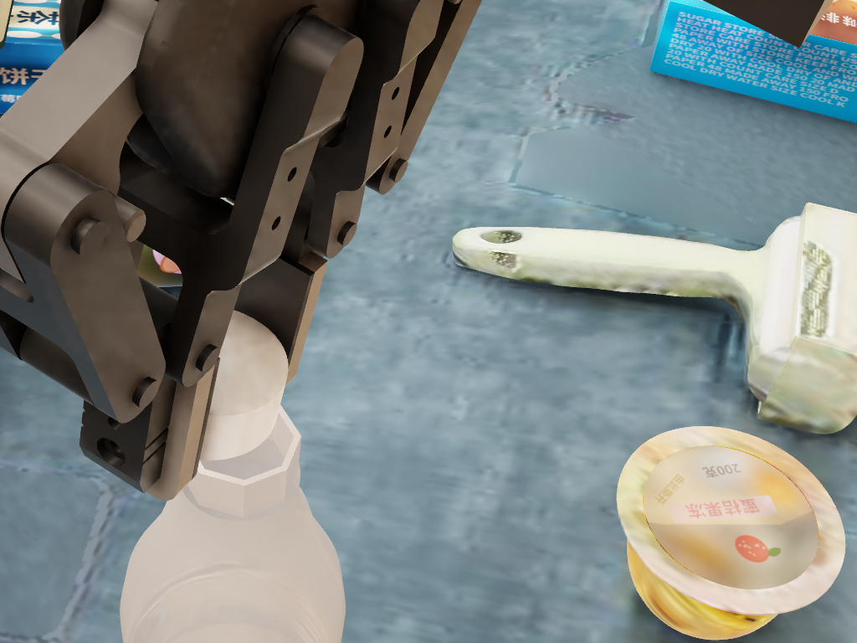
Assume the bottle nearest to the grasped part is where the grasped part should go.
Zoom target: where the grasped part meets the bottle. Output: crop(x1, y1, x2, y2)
crop(30, 290, 340, 600)
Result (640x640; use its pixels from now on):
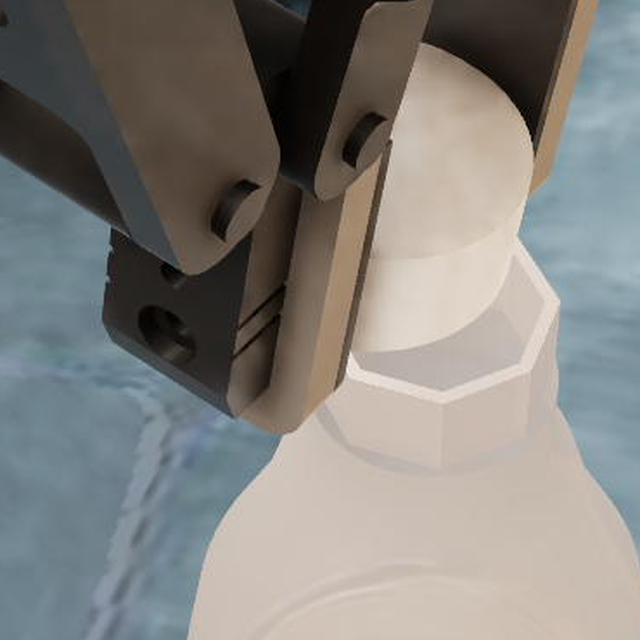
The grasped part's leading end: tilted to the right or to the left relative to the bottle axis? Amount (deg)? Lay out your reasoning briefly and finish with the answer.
Leading end at (357, 233)
10 mm back along its center line: (371, 162)
If it were straight, that would be at (358, 163)
The difference has a component of 12.7 px to the right
At about 10.58 px/mm, that's 12.7 / 10.58 = 1.2 mm
Its upper end leans asin(1.2 / 10) = 7° that way, so its leading end points to the left
Answer: Left, 7 deg
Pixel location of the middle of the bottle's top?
(436, 305)
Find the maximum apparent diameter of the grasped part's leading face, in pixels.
312 px
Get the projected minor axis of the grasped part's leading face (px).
224 px
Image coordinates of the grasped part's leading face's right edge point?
(510, 248)
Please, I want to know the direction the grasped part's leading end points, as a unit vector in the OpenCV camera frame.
[-0.25, 0.72, 0.65]
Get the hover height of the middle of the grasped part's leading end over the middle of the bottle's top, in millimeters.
10.4 mm
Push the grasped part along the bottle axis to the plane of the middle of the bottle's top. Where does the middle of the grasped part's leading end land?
(356, 300)
